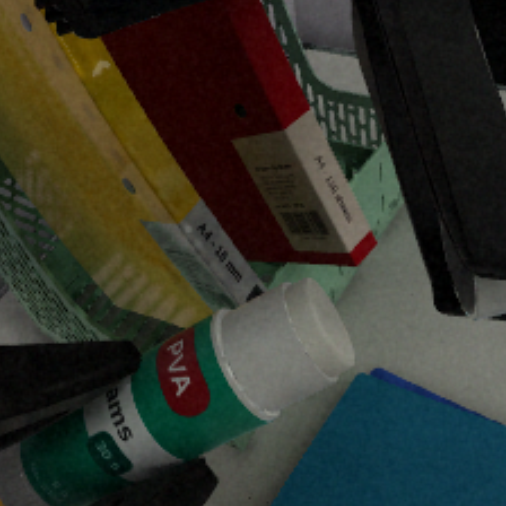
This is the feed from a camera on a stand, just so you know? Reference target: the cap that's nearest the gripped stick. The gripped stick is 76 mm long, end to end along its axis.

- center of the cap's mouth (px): (457, 256)
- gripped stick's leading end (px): (333, 320)
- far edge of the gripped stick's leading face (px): (340, 315)
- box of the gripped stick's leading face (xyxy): [307, 275, 357, 366]
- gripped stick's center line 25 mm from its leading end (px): (203, 387)
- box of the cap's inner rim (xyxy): [440, 197, 475, 314]
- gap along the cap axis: 20.1 mm
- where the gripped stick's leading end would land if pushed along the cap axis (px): (457, 290)
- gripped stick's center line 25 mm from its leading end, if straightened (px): (183, 355)

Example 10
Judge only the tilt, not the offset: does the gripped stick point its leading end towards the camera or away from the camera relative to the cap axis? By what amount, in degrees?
8° towards

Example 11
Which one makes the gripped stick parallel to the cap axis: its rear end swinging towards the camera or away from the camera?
towards

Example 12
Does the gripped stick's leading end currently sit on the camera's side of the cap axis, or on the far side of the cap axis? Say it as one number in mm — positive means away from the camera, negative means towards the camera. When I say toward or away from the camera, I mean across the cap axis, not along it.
5.9

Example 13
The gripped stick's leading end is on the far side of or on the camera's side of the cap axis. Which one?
far side

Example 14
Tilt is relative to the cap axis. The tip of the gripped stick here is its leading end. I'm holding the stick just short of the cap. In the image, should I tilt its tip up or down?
Down

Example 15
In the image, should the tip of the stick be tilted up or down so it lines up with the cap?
down
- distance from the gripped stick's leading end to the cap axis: 7.8 mm
